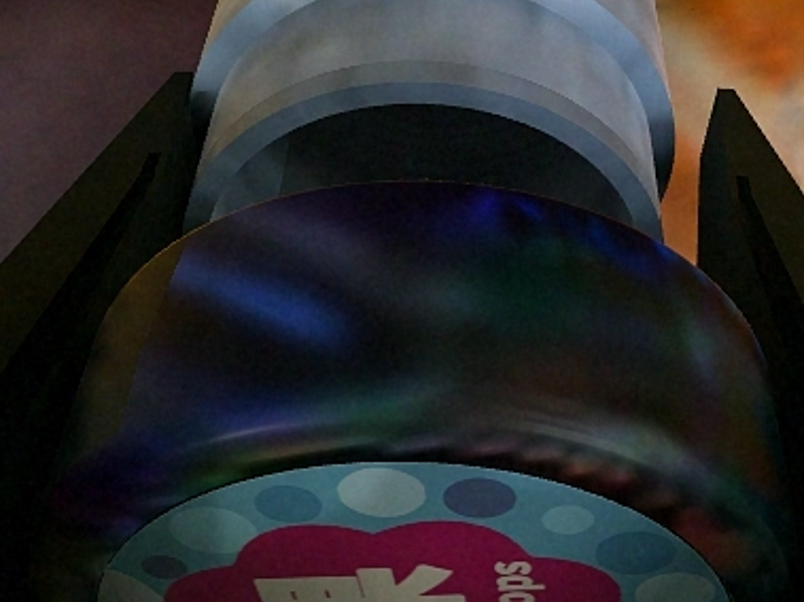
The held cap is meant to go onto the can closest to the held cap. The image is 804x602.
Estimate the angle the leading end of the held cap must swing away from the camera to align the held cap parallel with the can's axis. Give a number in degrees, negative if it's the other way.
0
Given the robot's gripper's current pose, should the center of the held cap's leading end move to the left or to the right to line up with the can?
Left
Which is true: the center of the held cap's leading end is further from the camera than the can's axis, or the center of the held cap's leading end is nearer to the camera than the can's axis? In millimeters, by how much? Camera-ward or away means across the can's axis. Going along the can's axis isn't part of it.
0 mm
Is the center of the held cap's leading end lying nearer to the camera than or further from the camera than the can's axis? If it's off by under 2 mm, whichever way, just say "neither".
neither
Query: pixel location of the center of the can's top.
(426, 270)
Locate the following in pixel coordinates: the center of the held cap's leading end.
(434, 420)
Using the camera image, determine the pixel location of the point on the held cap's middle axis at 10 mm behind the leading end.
(426, 541)
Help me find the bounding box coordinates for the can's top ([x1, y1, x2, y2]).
[180, 81, 666, 415]
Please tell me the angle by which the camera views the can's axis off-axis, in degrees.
47
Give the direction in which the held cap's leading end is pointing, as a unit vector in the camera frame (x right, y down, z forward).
[0.00, -0.68, 0.73]
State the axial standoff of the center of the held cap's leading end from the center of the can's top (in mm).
16
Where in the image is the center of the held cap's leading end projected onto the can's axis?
(416, 423)
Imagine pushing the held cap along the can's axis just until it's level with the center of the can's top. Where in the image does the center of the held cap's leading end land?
(442, 267)
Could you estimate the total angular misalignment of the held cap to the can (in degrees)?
1
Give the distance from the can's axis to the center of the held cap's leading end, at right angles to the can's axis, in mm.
1
